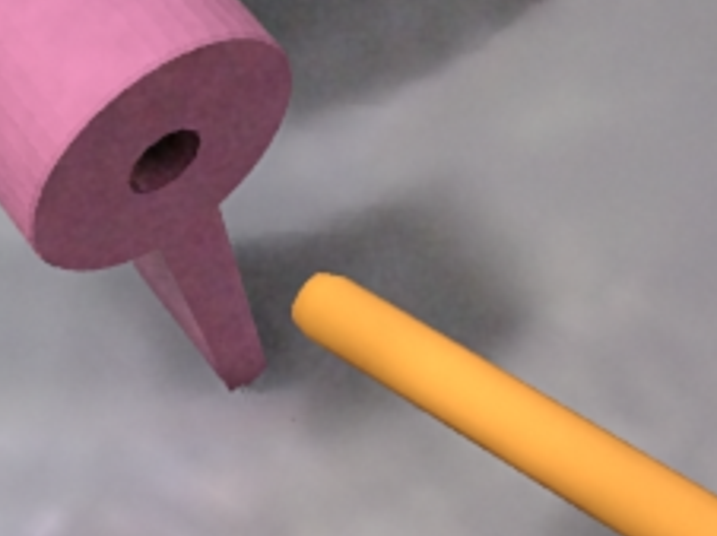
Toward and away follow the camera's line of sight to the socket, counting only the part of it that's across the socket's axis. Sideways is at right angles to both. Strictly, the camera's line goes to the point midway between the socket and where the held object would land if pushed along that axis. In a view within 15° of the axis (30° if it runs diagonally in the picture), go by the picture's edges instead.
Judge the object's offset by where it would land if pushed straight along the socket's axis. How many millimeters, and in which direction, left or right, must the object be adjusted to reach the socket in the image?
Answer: 2 mm, left

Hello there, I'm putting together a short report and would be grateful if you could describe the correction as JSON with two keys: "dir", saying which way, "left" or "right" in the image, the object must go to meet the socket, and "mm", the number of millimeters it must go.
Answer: {"dir": "left", "mm": 2}

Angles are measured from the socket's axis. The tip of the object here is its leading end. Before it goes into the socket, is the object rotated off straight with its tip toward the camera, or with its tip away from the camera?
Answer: It's rotated with its tip away from the camera.

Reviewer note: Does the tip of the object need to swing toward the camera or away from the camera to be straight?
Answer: The tip needs to swing 4° toward the camera.

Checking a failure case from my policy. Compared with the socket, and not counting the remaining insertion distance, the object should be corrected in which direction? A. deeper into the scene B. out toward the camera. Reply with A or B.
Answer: A

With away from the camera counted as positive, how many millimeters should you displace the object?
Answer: 5 mm

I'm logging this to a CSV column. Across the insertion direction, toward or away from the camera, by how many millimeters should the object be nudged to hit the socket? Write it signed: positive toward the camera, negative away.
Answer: -5

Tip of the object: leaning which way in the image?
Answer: Left
